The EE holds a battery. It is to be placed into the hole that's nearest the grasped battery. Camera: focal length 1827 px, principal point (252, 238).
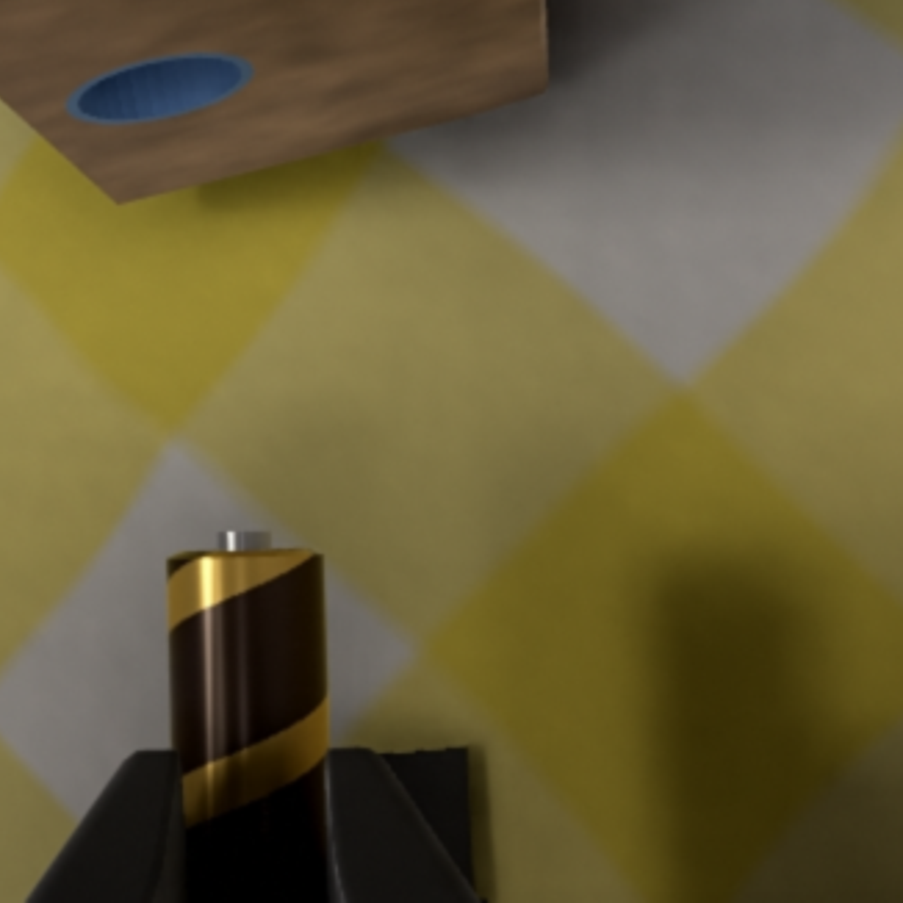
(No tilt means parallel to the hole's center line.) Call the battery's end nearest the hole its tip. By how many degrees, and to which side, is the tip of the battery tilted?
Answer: 10° to the right
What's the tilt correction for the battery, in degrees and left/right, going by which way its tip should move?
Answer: 10° left
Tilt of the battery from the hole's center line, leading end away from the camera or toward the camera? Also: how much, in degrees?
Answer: toward, 4 degrees
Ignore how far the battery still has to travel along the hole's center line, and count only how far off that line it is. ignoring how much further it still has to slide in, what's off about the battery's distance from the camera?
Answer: it's too close
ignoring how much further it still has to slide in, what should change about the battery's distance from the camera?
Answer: make it farther
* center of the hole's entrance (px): (160, 89)
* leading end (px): (244, 531)
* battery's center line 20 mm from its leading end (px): (253, 847)
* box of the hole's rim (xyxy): [78, 57, 241, 119]
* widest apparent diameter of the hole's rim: 167 px
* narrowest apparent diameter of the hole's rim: 53 px
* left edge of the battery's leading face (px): (168, 533)
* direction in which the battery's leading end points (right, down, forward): [-0.03, -0.99, 0.16]
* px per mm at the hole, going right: 14.1
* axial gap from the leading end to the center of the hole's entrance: 31.6 mm
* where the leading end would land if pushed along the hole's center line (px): (150, 83)
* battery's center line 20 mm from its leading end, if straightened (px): (309, 843)
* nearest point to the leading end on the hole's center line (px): (252, 531)
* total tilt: 11 degrees
